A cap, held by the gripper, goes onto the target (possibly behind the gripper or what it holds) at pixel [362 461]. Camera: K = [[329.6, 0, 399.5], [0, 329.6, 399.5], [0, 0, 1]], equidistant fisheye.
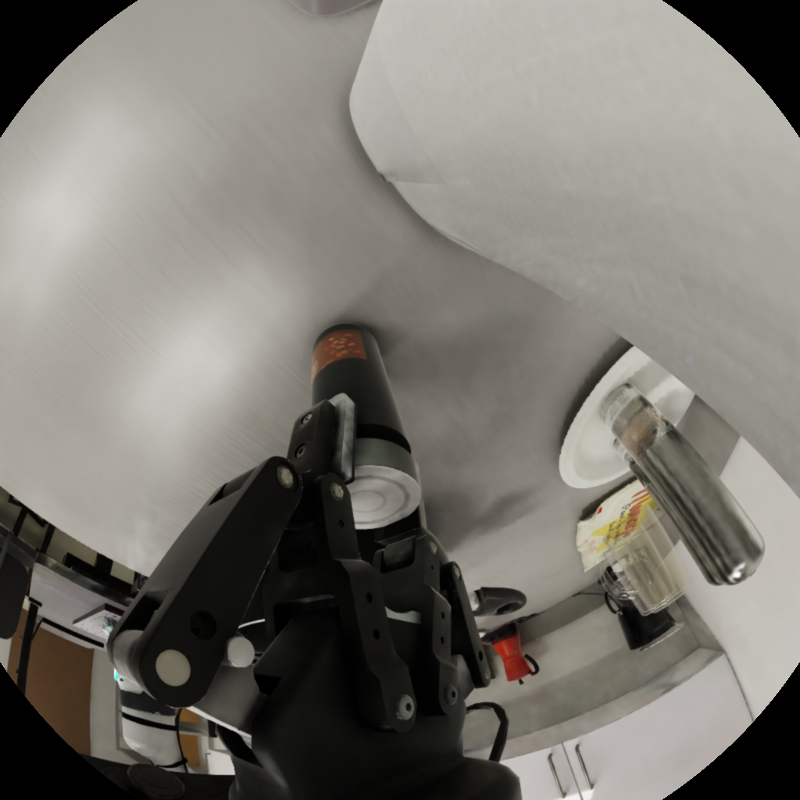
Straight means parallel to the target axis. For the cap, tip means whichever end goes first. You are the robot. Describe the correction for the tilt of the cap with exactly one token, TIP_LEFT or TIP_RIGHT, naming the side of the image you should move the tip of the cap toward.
TIP_LEFT
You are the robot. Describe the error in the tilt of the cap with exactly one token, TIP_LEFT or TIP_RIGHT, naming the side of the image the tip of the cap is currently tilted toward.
TIP_RIGHT
